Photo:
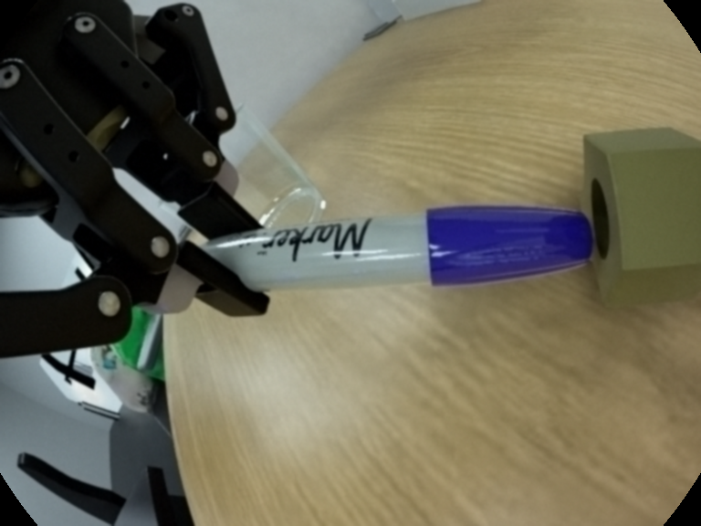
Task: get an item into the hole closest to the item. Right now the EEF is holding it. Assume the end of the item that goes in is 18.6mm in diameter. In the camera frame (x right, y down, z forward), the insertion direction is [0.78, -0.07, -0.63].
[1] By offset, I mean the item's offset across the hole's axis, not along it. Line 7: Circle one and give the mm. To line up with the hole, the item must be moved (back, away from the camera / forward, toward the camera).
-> Forward, toward the camera, 7 mm
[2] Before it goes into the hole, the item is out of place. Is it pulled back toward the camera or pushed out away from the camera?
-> Pushed out
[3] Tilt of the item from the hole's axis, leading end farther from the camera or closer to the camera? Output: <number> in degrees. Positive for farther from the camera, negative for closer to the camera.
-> 21.1
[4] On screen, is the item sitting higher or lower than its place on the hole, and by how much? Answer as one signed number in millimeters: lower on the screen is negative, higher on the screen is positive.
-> -5 mm
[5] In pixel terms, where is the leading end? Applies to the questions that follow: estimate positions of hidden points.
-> (580, 238)
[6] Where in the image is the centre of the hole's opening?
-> (599, 218)
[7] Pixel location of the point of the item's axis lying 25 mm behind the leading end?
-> (500, 243)
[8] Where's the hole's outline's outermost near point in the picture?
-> (608, 216)
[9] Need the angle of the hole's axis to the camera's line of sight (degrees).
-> 77.5
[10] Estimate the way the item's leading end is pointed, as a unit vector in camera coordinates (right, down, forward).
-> [0.95, -0.06, -0.30]
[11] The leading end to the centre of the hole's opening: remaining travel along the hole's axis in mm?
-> 5 mm
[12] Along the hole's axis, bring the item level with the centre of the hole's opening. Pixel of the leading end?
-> (596, 237)
